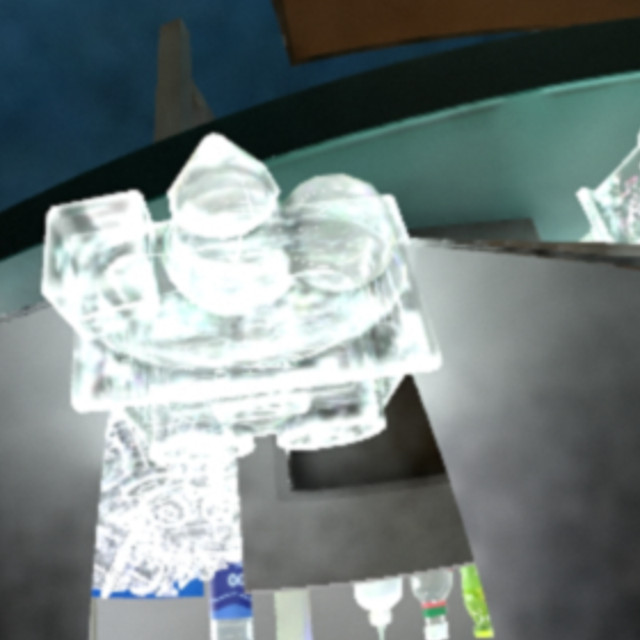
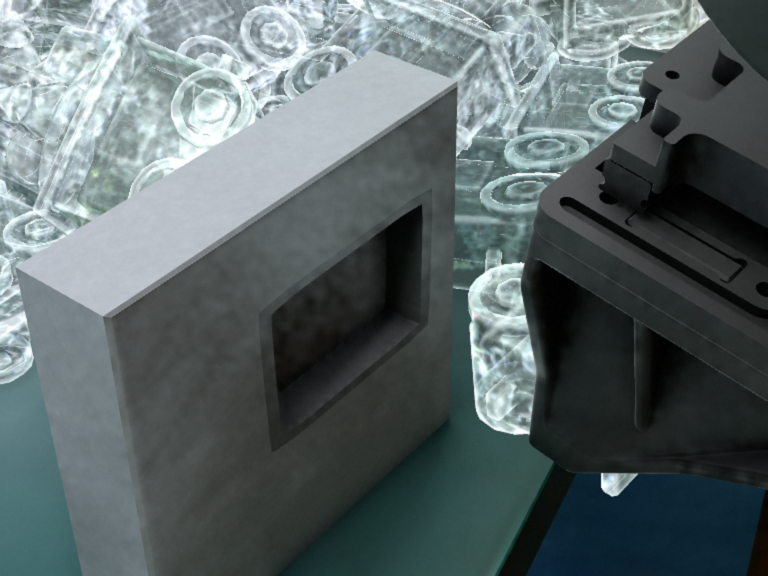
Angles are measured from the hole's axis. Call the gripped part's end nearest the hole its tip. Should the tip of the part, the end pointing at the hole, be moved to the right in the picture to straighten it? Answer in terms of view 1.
Yes

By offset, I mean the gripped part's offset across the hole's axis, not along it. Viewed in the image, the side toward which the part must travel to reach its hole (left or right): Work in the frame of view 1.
Right

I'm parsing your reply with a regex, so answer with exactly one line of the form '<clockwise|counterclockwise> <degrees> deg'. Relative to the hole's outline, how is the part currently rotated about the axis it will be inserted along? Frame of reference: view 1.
counterclockwise 2 deg

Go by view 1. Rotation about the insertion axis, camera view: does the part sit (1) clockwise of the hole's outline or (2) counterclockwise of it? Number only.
2

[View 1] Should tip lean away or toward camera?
toward

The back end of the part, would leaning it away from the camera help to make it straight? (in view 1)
Yes

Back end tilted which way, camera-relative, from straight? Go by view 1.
Toward the camera.
